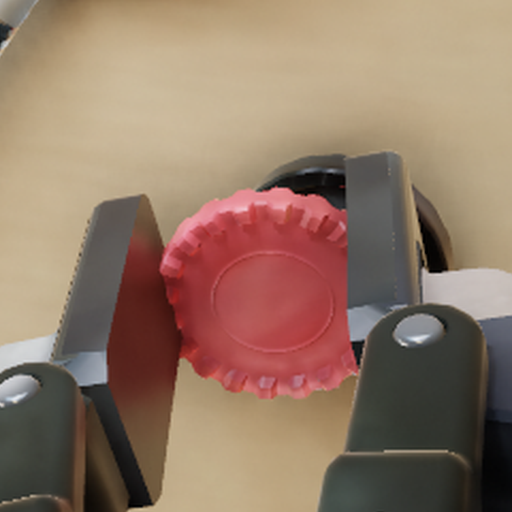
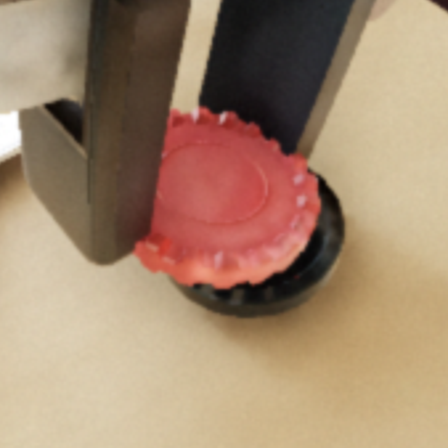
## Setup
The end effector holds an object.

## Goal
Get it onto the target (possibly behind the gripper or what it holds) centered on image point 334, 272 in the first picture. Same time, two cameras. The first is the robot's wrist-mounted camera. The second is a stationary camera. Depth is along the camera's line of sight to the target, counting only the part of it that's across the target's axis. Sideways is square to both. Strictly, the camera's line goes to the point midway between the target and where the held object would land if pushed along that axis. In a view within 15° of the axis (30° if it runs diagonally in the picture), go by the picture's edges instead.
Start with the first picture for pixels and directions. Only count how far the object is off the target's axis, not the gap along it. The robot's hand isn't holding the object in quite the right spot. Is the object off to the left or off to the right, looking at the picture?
It's off to the left.
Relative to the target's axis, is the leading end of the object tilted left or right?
Left
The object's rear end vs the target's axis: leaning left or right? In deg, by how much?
13.2 deg right
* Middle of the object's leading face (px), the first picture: [274, 285]
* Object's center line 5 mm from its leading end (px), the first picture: [272, 307]
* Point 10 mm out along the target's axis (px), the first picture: [316, 309]
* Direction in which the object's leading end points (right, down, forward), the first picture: [0.11, -0.48, 0.87]
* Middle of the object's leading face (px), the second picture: [207, 199]
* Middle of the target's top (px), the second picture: [249, 216]
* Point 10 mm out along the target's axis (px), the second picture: [249, 175]
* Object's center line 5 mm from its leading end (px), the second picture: [213, 175]
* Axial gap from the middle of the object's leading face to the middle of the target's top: 7.5 mm
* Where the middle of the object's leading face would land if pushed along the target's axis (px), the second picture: [210, 229]
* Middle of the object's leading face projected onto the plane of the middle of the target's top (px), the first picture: [289, 258]
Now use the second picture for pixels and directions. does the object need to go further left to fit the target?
no
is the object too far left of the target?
yes
